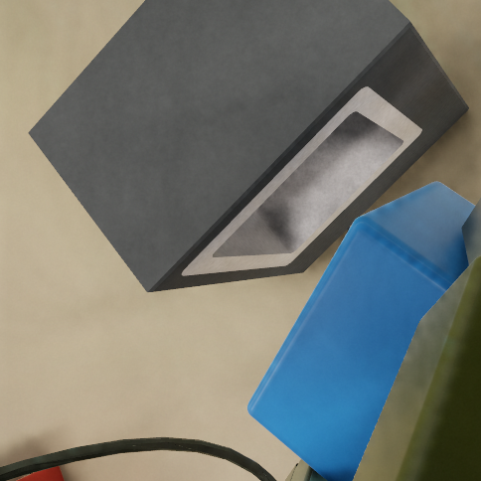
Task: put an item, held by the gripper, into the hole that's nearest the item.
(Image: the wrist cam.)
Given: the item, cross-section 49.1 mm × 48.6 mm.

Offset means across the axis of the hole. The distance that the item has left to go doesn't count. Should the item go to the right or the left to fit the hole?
It should go to the right.

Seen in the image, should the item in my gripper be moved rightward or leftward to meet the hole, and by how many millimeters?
Rightward, 8.9 mm

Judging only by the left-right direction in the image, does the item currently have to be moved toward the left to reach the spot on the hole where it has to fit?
No

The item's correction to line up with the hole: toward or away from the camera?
Away

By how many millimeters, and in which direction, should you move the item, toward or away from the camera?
27.5 mm away from the camera

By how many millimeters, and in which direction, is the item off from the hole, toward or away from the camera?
27.5 mm toward the camera

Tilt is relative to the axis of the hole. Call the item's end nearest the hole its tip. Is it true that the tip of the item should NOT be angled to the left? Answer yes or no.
yes
